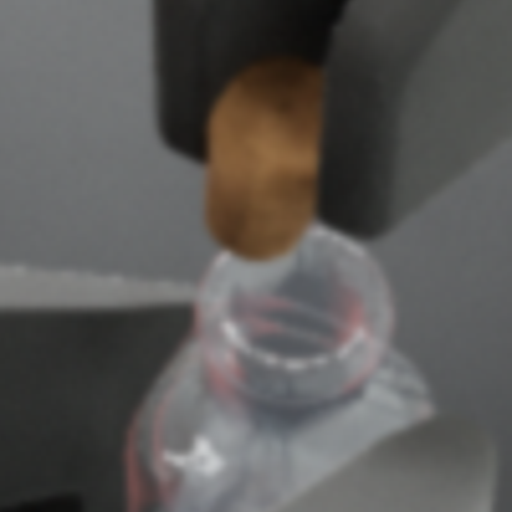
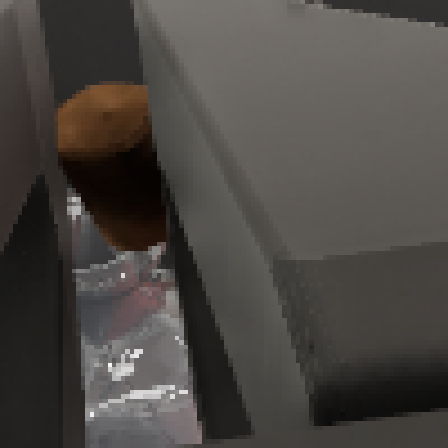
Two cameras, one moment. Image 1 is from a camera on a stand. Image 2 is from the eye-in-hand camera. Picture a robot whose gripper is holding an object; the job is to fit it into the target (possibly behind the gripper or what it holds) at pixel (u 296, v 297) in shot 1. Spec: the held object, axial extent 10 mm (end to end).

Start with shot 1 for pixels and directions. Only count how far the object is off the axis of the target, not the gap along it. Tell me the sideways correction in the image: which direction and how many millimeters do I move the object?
Right, 2.7 mm

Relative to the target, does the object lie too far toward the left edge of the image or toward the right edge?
It lies too far toward the left edge.

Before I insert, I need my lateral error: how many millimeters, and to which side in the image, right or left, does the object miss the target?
2.7 mm, left

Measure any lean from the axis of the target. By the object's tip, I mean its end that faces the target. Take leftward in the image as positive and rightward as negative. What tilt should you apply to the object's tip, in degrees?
-12°

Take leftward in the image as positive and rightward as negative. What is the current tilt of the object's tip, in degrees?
12°

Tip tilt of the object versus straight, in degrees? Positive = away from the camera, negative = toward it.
+4°

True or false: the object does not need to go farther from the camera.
True
